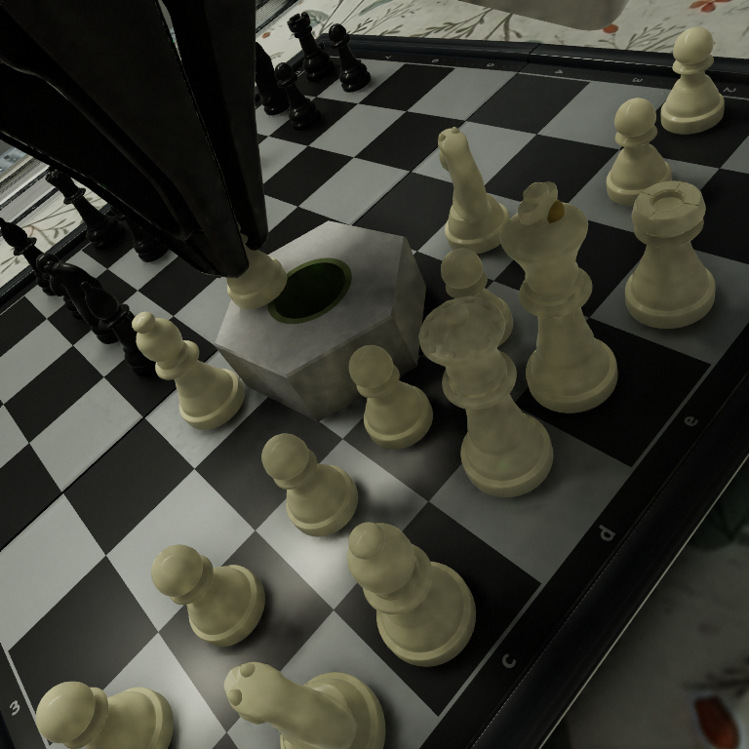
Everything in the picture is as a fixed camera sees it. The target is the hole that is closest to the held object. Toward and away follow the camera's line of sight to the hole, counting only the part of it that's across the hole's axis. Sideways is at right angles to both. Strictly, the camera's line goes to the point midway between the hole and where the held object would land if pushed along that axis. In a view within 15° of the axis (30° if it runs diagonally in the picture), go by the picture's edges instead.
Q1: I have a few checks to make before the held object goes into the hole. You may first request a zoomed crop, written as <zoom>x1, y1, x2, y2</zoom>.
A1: <zoom>100, 60, 400, 360</zoom>
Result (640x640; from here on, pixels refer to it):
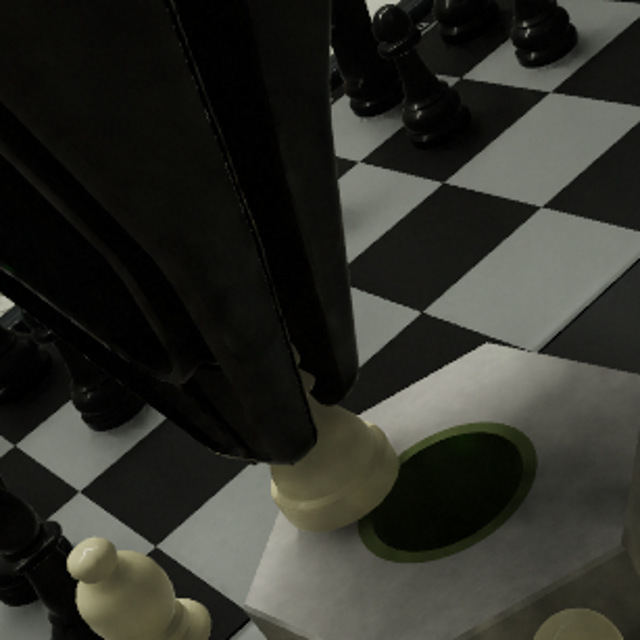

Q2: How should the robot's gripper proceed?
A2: Shift the held object 10 mm right and 11 mm toward the camera. Then push it straight in.
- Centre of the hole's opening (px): [446, 490]
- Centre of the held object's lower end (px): [342, 487]
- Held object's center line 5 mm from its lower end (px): [322, 456]
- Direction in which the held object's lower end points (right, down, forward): [0.34, 0.62, 0.71]

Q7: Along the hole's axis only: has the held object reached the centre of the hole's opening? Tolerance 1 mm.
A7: Yes
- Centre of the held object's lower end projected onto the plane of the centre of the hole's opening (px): [342, 487]
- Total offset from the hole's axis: 15 mm
